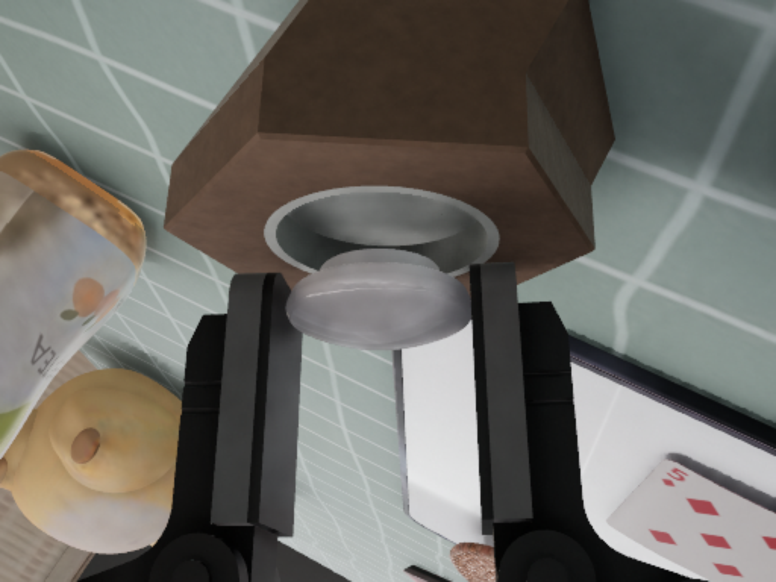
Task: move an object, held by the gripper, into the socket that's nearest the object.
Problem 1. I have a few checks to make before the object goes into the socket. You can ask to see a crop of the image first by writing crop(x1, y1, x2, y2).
crop(210, 40, 620, 450)
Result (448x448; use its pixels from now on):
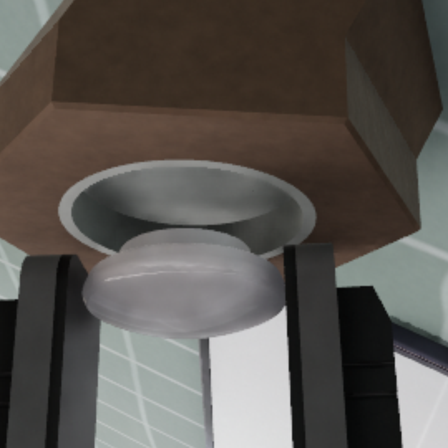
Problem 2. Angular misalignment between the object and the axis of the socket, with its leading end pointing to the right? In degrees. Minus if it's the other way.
-2
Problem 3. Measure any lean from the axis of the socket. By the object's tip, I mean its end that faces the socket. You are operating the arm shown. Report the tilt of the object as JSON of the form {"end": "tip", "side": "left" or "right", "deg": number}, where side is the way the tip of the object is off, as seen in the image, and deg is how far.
{"end": "tip", "side": "left", "deg": 2}
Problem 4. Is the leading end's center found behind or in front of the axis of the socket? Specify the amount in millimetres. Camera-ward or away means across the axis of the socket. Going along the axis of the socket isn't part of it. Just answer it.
Behind, 2.0 mm
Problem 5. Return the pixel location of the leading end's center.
[185, 254]
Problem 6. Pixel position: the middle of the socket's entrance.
[187, 220]
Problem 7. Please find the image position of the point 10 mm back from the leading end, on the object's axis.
[185, 319]
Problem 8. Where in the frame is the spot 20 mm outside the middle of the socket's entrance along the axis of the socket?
[183, 351]
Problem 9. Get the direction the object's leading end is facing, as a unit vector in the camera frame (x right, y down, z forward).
[0.00, -0.93, 0.37]
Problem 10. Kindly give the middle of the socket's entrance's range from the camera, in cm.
13.8 cm
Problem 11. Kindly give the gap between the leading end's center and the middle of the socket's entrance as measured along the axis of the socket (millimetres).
4.6 mm
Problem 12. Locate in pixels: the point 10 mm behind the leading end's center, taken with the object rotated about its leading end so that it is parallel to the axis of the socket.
[183, 319]
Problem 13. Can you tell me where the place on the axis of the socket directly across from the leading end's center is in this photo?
[186, 249]
